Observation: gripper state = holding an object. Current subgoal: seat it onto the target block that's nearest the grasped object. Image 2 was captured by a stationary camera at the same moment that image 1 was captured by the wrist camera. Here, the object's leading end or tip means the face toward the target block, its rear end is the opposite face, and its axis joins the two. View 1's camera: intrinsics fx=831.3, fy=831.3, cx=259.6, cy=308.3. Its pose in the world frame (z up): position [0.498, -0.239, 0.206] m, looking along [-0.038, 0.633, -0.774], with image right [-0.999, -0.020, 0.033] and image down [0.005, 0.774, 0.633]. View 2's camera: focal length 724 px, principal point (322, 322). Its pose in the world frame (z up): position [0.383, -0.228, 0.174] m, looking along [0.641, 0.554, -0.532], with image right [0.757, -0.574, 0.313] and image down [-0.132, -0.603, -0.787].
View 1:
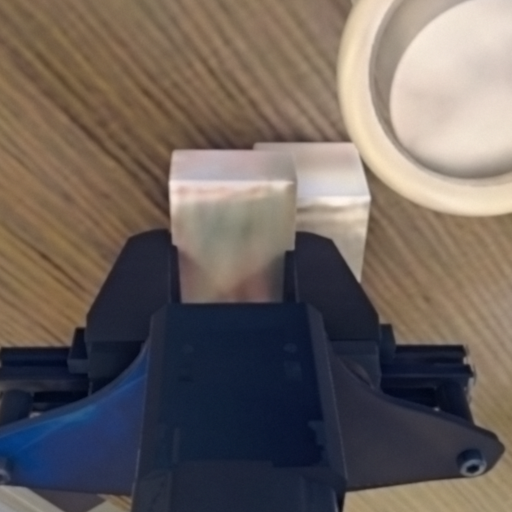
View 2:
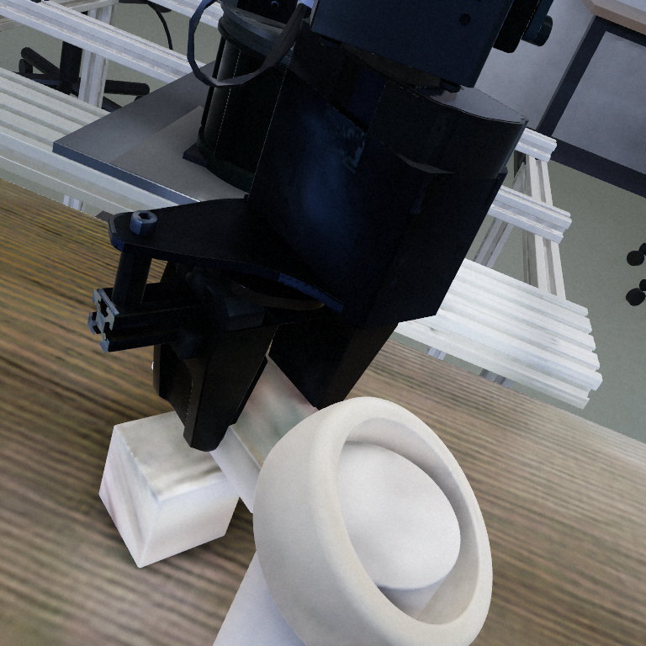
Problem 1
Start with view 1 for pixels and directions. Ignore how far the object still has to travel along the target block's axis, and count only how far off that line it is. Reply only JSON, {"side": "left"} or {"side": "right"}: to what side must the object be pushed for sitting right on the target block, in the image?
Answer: {"side": "right"}
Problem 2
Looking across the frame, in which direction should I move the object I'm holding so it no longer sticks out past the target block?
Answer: To the right.
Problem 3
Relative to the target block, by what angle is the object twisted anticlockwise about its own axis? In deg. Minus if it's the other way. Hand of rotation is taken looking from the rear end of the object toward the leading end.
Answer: 0
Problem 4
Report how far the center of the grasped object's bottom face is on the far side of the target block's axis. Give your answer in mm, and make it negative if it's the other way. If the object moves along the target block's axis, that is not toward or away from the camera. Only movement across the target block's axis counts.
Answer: 0.5
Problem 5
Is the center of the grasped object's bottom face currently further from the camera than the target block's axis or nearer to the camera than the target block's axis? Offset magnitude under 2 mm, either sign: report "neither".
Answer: neither
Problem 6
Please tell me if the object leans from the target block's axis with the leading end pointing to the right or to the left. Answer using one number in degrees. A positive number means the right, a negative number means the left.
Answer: 0
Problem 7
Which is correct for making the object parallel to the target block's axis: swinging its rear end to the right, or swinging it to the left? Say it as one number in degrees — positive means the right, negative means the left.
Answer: 0
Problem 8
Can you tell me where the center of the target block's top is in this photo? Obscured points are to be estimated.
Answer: (310, 244)
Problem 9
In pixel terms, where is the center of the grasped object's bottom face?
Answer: (233, 252)
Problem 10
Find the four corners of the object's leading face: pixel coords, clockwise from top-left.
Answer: (172, 148), (294, 149), (283, 338), (181, 338)
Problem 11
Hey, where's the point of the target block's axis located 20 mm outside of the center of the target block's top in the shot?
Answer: (317, 292)
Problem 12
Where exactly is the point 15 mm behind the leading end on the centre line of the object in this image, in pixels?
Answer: (233, 287)
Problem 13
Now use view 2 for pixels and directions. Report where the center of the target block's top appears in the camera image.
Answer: (182, 447)
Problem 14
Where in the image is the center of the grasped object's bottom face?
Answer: (239, 424)
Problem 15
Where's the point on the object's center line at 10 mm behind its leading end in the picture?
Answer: (248, 399)
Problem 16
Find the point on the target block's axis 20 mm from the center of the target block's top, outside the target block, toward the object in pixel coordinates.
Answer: (199, 393)
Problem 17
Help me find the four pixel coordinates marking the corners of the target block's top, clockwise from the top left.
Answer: (111, 423), (202, 401), (252, 470), (159, 500)
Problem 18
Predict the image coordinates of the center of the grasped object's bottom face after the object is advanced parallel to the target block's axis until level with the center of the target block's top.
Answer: (239, 425)
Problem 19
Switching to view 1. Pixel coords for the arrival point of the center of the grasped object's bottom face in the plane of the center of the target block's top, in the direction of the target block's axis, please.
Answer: (233, 251)
